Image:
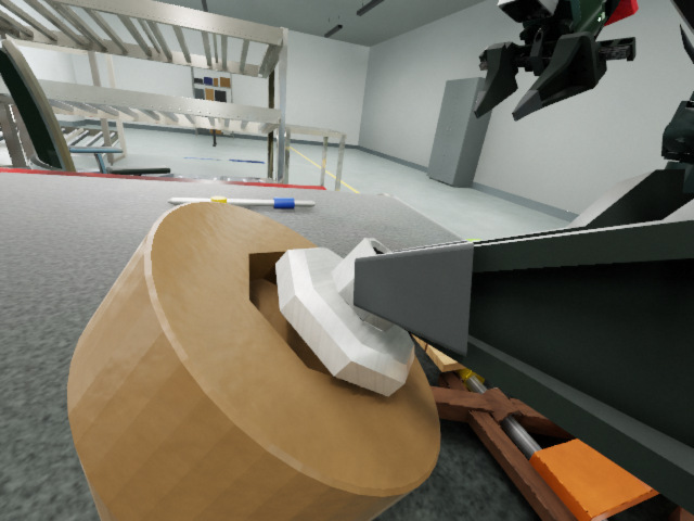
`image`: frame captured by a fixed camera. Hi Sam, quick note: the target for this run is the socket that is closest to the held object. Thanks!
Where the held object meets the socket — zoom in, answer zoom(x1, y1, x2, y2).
zoom(150, 140, 520, 510)
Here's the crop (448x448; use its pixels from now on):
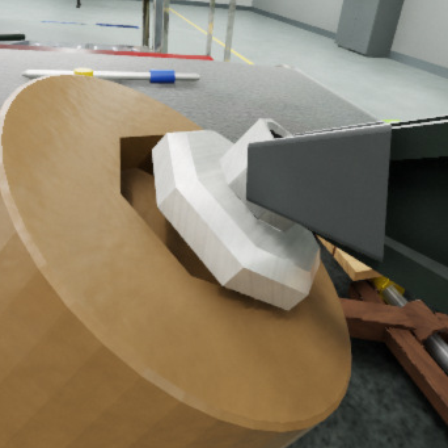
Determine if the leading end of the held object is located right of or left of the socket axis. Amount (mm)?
6 mm right
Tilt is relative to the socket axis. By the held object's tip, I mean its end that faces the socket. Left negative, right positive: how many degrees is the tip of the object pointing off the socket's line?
-1.8°
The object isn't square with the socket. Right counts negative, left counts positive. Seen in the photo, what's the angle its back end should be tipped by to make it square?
1.8°
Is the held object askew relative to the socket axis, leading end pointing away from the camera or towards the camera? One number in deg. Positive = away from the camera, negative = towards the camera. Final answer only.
+0.6
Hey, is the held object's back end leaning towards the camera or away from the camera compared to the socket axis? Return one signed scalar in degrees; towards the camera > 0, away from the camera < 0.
+0.6
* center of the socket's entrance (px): (207, 205)
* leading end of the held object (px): (230, 216)
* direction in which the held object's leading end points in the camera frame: [-0.67, 0.68, 0.28]
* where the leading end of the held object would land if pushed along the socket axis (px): (222, 225)
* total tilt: 1.9°
